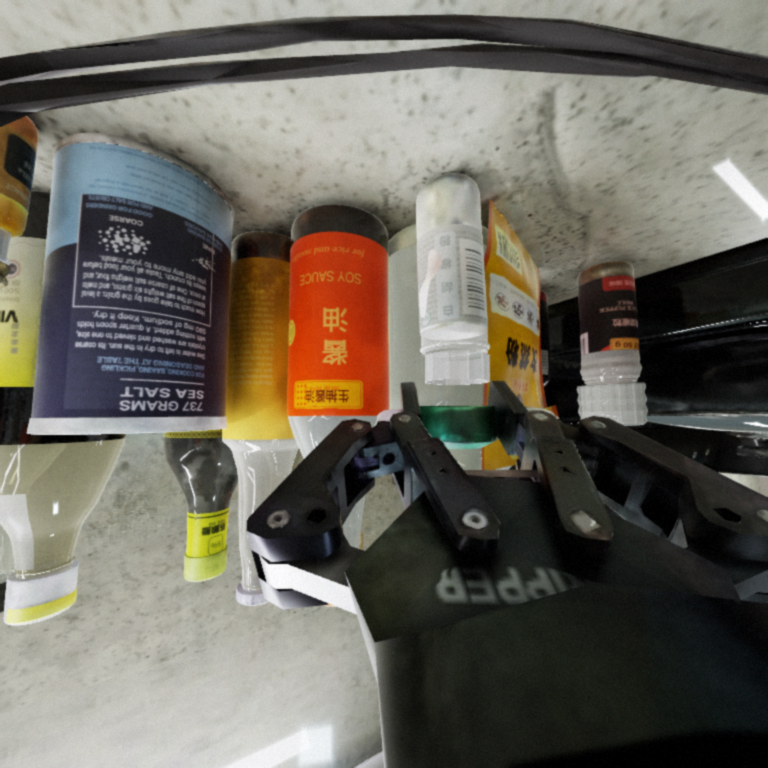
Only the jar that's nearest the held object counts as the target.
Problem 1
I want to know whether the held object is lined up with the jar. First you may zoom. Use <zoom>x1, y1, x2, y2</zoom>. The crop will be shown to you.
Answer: <zoom>370, 330, 530, 490</zoom>
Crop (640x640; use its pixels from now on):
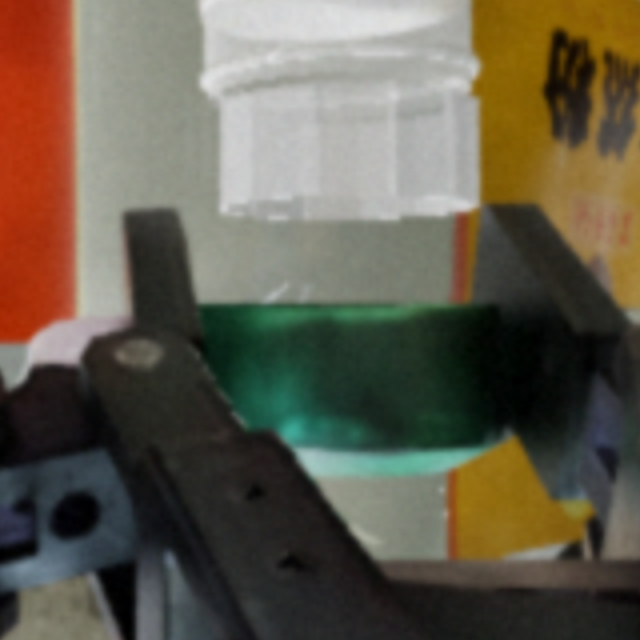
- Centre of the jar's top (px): (343, 209)
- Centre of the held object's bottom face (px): (332, 304)
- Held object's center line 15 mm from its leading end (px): (334, 423)
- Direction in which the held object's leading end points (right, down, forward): [-0.01, -1.00, 0.06]
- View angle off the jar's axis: 84°
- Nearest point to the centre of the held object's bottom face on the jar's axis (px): (345, 307)

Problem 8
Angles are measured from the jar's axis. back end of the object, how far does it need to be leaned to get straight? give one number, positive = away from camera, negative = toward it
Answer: -2°

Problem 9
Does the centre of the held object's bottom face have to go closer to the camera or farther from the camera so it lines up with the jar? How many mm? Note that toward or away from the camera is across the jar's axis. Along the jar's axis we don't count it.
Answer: Can't tell exactly from this view: somewhere between 4.0 mm closer and 20.0 mm farther. A closer look or another angle would help.
